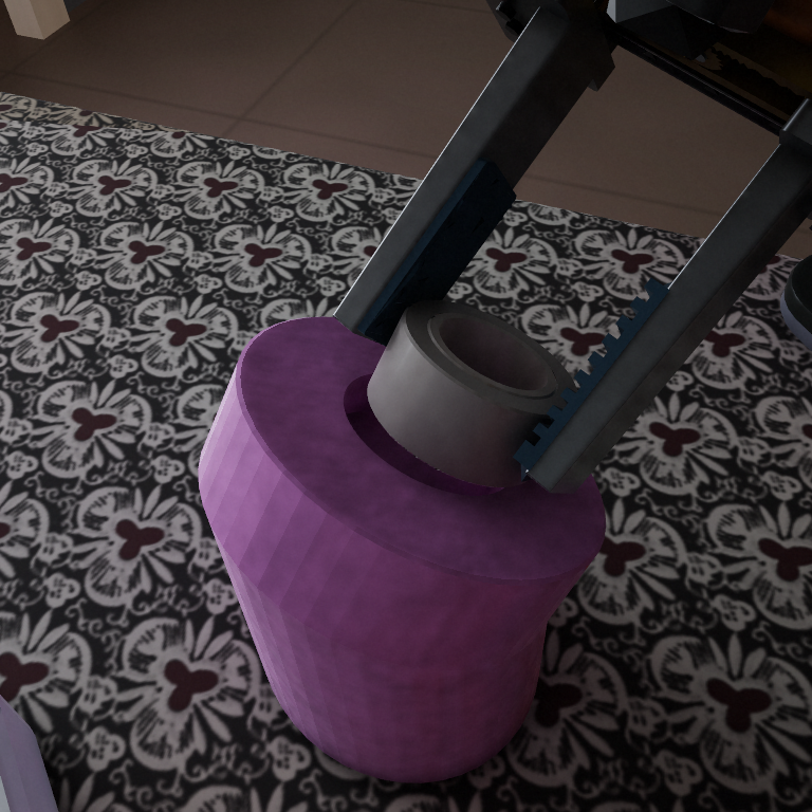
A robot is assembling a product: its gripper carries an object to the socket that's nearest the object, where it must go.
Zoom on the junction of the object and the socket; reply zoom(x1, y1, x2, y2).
zoom(300, 260, 630, 590)
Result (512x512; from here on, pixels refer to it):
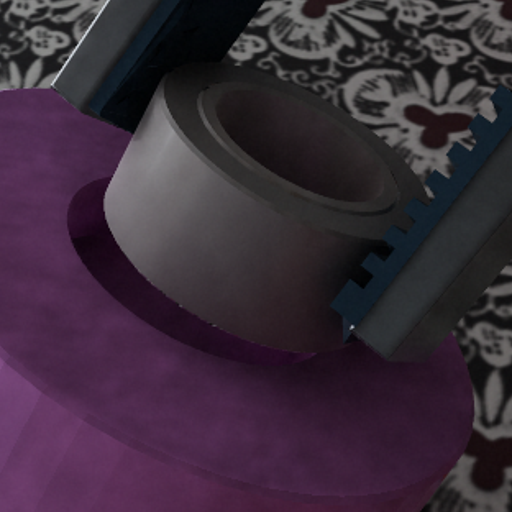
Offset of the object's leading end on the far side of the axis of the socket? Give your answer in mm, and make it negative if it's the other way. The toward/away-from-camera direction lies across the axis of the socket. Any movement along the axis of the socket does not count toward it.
-1.2
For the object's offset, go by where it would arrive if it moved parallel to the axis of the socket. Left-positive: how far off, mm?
-3.6 mm
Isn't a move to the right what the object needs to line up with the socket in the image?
No
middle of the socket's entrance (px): [201, 264]
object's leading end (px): [236, 255]
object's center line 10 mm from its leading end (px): [269, 197]
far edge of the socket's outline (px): [234, 208]
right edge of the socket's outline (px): [329, 336]
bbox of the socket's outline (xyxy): [67, 175, 330, 365]
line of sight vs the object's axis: 62.1°
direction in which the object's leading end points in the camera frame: [-0.41, 0.78, 0.47]
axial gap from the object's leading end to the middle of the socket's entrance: 4.6 mm
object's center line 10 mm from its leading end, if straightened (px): [269, 197]
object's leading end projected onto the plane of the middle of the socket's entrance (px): [222, 281]
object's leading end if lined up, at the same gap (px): [216, 239]
